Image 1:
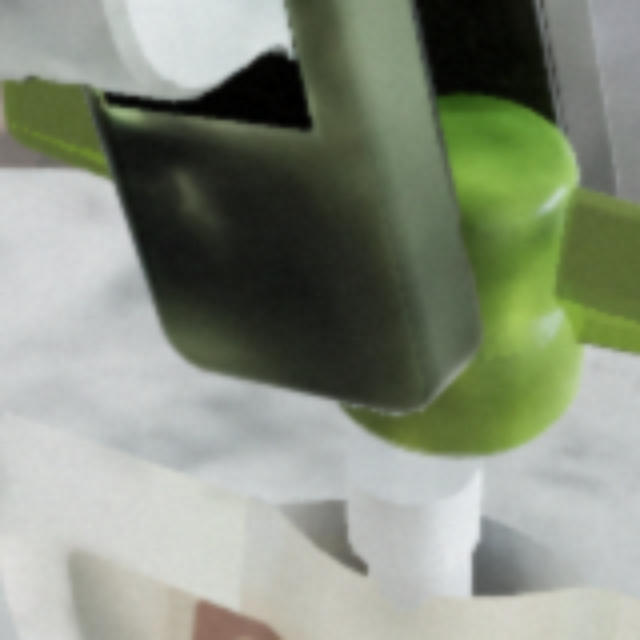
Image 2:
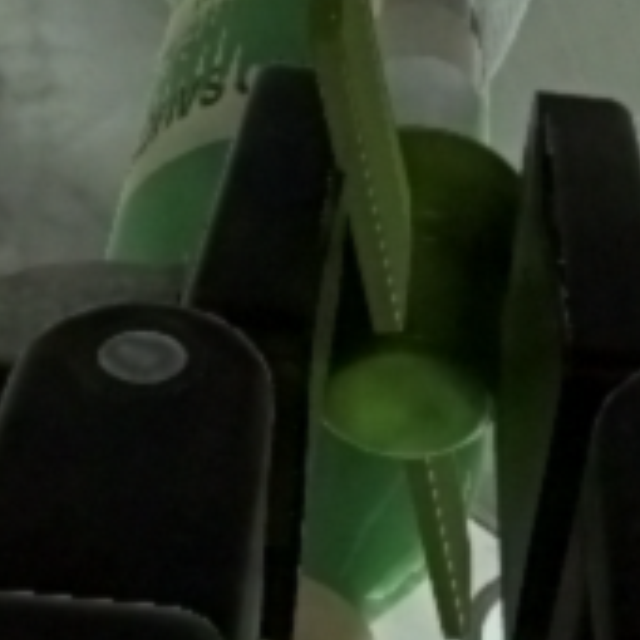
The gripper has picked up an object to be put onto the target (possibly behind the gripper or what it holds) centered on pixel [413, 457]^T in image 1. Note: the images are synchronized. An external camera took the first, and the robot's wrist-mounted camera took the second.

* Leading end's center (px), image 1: (446, 383)
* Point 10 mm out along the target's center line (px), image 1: (412, 351)
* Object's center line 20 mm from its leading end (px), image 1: (473, 156)
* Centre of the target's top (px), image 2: (416, 107)
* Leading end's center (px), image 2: (416, 195)
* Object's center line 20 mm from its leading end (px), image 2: (401, 401)
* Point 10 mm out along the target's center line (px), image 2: (411, 187)
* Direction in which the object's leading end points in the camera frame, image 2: [0.07, -0.71, 0.70]
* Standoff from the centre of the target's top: 8 mm
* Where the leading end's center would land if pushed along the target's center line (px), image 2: (419, 132)
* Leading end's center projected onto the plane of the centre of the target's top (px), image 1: (446, 465)
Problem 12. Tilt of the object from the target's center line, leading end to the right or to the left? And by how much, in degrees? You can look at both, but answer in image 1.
Left, 4°
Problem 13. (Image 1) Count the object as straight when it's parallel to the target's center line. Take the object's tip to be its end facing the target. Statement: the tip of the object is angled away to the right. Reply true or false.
false
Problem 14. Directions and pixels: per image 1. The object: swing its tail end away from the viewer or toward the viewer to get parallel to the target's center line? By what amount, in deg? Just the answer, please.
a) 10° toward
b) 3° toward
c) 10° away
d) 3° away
d
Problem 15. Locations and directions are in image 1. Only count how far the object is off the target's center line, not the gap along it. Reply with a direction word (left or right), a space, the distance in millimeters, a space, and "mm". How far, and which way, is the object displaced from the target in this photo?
right 2 mm
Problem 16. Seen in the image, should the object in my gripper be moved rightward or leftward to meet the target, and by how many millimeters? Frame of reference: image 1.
Leftward, 2 mm
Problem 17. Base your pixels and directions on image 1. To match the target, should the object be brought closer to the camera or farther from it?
Farther
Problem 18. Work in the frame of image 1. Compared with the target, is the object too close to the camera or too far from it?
Too close
